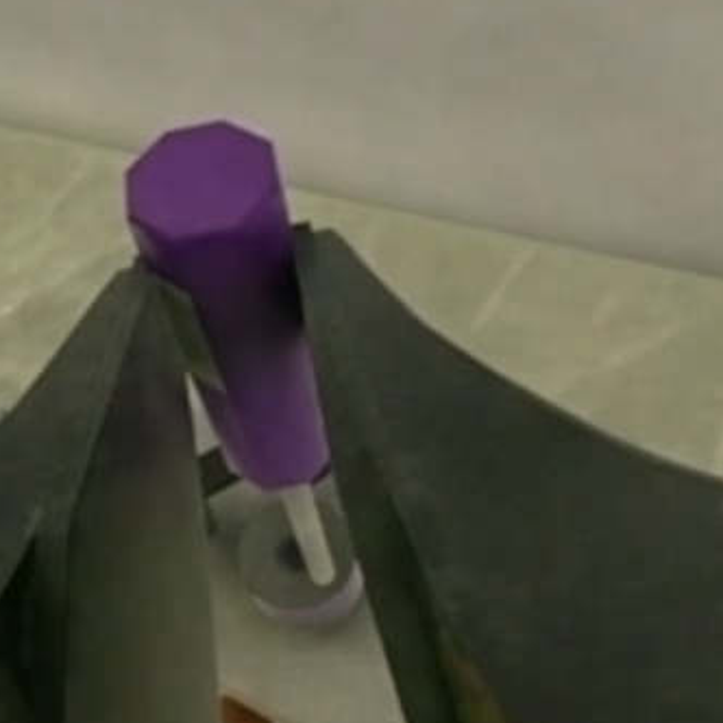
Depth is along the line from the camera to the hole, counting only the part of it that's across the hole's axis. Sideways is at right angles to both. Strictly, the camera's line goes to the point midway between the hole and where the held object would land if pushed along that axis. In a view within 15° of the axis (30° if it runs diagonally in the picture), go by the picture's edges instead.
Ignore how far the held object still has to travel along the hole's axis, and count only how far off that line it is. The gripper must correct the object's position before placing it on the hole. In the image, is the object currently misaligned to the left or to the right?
To the right

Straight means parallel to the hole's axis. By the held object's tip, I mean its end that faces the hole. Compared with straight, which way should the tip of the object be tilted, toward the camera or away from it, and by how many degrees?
Away from the camera, 3°

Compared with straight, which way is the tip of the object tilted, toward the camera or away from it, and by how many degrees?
Toward the camera, 3°

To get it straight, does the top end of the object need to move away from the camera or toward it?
Toward

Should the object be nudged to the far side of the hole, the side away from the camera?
Yes
